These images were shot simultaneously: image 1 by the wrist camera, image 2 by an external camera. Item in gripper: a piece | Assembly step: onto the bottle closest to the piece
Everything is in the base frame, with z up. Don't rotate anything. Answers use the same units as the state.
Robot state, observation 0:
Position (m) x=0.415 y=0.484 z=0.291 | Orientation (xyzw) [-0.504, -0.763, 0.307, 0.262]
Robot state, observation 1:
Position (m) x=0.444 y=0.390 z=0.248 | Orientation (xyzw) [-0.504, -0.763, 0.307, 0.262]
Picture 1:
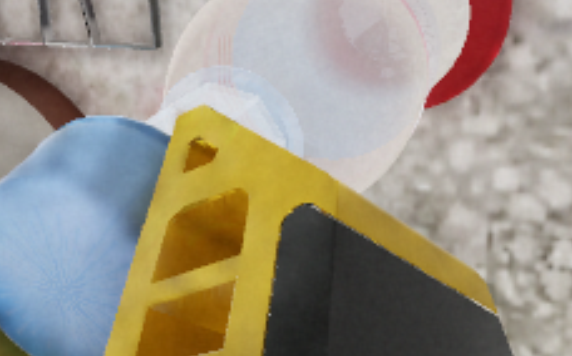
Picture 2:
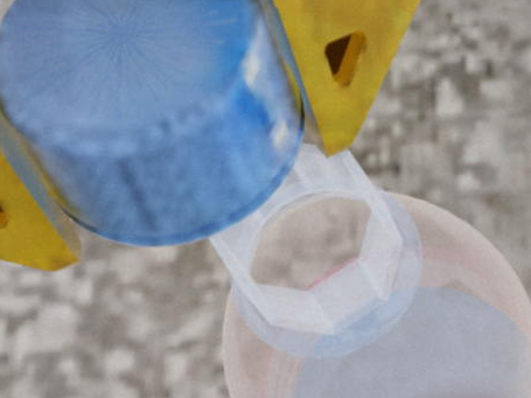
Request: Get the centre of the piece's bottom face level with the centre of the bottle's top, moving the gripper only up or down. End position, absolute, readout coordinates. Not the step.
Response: x=0.444 y=0.390 z=0.213
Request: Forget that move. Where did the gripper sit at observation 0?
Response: x=0.415 y=0.484 z=0.291
